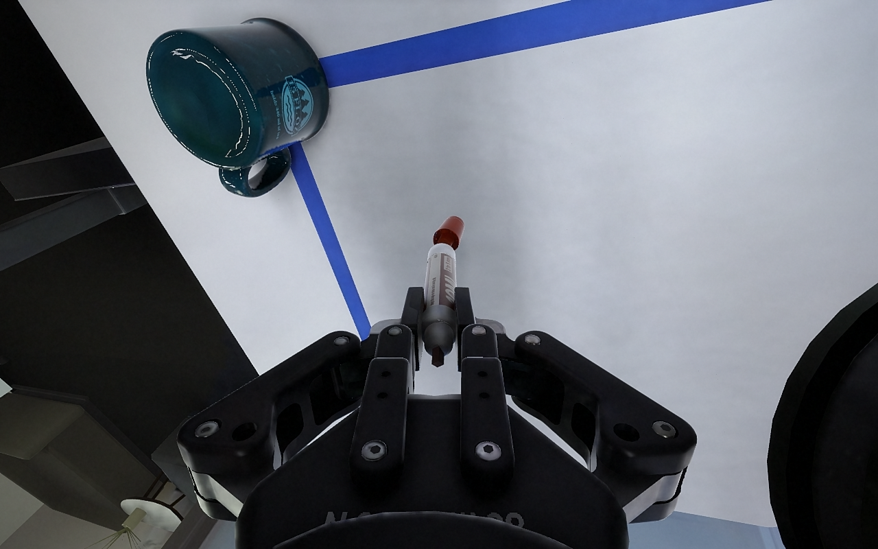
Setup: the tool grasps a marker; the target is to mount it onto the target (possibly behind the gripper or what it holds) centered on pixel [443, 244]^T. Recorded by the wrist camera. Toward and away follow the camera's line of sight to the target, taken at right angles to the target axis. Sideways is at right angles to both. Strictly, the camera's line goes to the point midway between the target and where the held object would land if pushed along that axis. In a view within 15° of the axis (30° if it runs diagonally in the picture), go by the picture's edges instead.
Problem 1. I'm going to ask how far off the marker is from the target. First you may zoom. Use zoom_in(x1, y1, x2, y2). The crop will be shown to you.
zoom_in(380, 210, 480, 310)
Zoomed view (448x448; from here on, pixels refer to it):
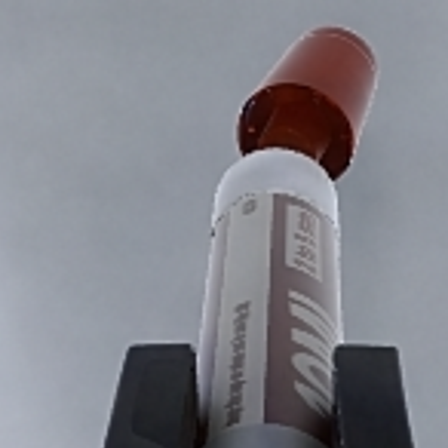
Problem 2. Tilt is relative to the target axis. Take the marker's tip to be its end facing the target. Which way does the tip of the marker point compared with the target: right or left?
Left
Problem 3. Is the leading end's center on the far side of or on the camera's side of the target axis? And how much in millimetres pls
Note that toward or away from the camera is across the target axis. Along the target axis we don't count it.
far side, 2.1 mm
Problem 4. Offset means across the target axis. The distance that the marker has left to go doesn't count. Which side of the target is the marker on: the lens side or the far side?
the far side
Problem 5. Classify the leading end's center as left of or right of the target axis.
right
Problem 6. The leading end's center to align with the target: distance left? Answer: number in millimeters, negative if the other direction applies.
2.2
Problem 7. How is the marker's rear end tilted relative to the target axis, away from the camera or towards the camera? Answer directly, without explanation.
towards
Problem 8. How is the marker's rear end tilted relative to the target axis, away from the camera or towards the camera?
towards
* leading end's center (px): (276, 205)
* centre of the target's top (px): (285, 155)
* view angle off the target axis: 35°
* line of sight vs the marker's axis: 22°
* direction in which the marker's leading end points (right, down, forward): [0.02, -0.41, 0.91]
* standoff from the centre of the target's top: 9.1 mm
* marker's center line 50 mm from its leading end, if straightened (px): (161, 420)
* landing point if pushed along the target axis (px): (293, 173)
